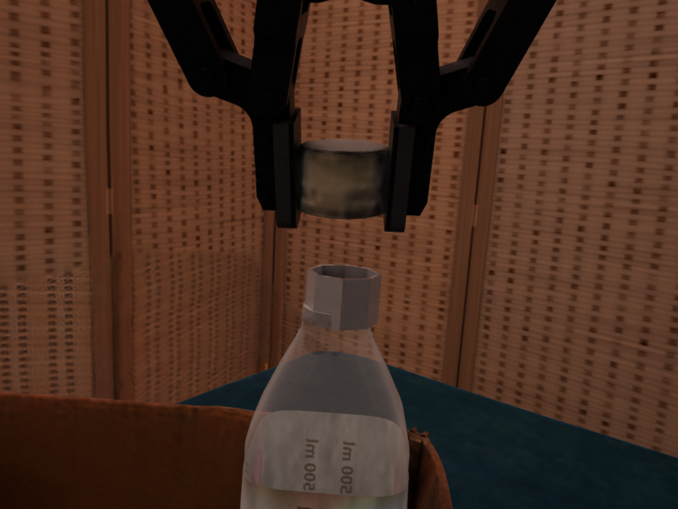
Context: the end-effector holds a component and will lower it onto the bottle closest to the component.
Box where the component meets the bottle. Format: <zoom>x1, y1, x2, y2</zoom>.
<zoom>240, 120, 450, 330</zoom>
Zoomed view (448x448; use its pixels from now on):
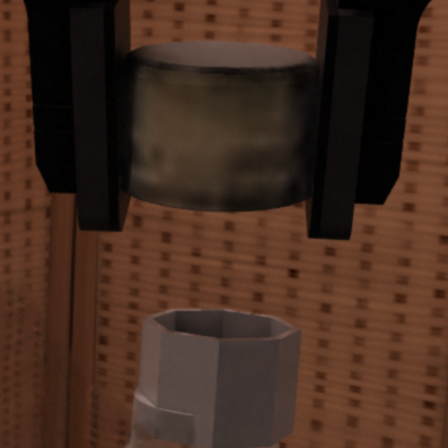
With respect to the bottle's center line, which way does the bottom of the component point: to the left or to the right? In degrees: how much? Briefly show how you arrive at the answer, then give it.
Bottom at (217,185)
20 mm back along its center line: (221,62)
If it were straight, that would be at (225,60)
The difference has a component of 3.7 px to the left
At about 6.26 px/mm, that's 3.7 / 6.26 = 0.6 mm
Its rear end leans asin(0.6 / 20) = 2° that way, so its bottom points to the right
Answer: 2 degrees right
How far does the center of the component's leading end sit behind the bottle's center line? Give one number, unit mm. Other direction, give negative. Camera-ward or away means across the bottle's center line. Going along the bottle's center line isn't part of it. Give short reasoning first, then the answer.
Bottom at (217,185), bottle at (221,323)
Gap along the axis ≈ 22.9 mm
Pushed straight on, it lands at (209,321)
Its miss has a component of 0.7 px away from the viewer
Scale that way ≈ 1.2 px/mm
Offset = 0.7 / 1.2 = 0.6 mm
Answer: 0.6
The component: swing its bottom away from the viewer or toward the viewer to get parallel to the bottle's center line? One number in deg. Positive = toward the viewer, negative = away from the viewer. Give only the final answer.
10
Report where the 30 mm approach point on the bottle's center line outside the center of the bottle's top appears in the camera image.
(233,142)
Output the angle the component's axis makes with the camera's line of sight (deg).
75
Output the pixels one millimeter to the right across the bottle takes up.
6.0
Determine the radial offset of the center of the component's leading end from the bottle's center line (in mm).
2.2
